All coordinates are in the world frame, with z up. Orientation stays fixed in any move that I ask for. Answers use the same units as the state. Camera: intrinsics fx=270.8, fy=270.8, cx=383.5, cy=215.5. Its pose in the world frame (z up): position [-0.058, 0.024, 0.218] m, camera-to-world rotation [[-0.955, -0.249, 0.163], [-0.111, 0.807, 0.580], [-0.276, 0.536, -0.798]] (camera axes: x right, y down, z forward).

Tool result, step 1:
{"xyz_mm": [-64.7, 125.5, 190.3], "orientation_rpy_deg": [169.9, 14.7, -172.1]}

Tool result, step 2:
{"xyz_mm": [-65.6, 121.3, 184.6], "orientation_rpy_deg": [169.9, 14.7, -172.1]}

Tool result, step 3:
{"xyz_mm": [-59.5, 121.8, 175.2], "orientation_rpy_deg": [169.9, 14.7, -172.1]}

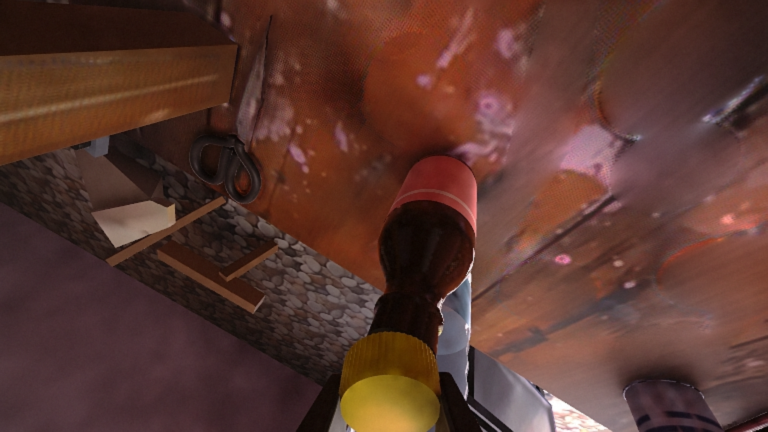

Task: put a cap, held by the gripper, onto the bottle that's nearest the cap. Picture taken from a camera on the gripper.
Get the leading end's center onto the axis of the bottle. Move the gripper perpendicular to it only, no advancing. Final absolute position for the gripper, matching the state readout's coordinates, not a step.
[-61.3, 120.2, 175.2]

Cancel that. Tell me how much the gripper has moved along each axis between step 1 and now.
[5.2, -3.7, -15.1]

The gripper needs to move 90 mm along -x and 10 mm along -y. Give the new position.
[-149.5, 111.8, 175.2]
